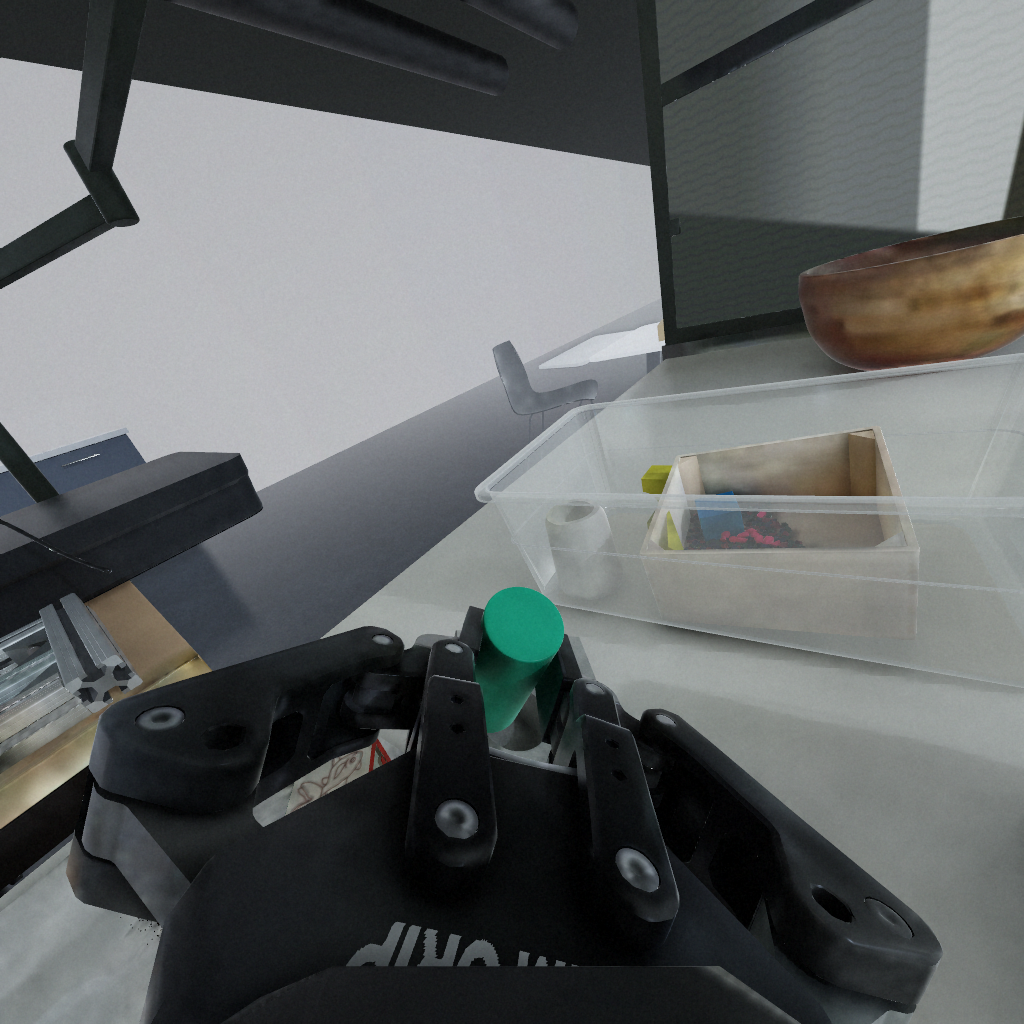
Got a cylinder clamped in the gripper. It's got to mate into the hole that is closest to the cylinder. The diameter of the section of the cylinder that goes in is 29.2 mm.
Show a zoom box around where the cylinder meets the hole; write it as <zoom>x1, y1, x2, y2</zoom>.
<zoom>360, 520, 680, 840</zoom>
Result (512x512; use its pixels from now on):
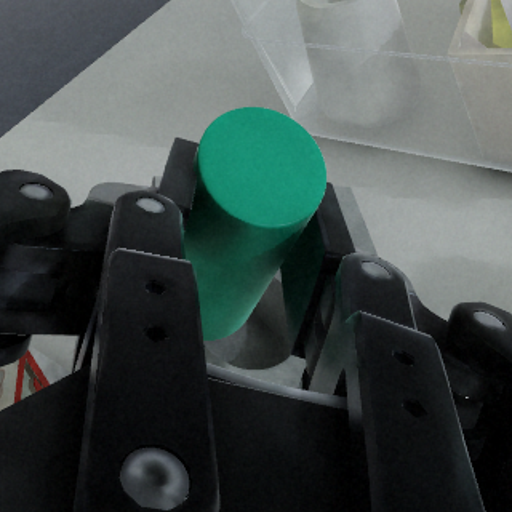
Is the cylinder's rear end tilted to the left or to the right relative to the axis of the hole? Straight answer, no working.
right
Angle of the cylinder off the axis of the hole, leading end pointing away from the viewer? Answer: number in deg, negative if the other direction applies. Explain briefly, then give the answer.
Leading end at [204, 284]
50 mm back along its center line: [252, 190]
If it were straight, that would be at [244, 140]
The difference has a component of 38.1 px toward the viewer
At about 2.92 px/mm, that's 38.1 / 2.92 = 13.0 mm
Its rear end leans asin(13.0 / 50) = 15° that way, so its leading end points away from the viewer
So: +15
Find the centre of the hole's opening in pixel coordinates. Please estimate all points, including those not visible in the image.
[246, 313]
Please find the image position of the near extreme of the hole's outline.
[233, 366]
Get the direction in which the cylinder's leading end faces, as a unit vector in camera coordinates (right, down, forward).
[-0.25, 0.71, 0.66]
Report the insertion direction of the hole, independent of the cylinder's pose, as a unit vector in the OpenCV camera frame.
[-0.21, 0.87, 0.44]
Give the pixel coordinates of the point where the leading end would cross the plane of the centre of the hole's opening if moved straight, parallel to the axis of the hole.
[199, 302]
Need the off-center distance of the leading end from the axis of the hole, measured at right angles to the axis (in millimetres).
13.3 mm
